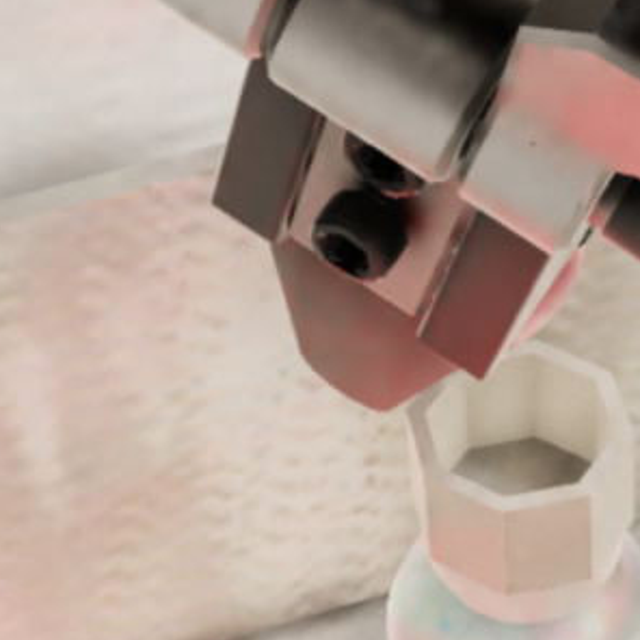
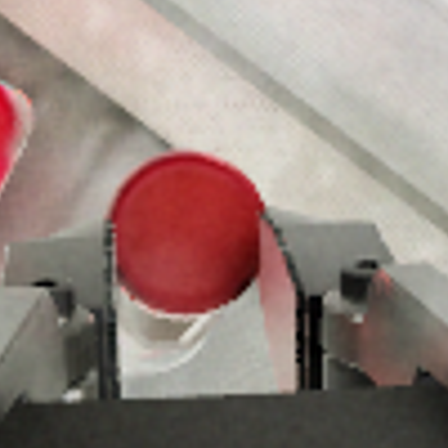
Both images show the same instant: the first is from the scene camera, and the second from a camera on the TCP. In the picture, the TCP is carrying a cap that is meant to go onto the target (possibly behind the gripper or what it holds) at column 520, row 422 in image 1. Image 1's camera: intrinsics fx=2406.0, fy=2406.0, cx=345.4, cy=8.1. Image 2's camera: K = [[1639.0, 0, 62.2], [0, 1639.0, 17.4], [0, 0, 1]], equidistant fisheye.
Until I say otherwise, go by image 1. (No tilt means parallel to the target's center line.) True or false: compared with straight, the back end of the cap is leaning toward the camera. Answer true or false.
true
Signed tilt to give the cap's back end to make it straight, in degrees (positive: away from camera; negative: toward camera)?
+5.7°
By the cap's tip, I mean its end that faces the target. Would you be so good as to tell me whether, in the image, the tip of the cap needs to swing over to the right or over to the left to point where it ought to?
It needs to swing 5.1° over to the left.
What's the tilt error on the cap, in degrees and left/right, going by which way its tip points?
5.1° right
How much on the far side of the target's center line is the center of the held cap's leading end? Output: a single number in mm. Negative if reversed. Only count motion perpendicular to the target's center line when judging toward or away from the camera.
4.4
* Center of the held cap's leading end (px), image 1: (434, 255)
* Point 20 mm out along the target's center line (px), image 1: (514, 235)
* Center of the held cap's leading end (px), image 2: (183, 240)
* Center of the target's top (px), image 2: (167, 296)
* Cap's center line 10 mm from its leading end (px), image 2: (185, 233)
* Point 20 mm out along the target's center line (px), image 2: (189, 290)
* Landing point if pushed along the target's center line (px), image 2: (168, 247)
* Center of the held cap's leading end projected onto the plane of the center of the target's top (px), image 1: (441, 383)
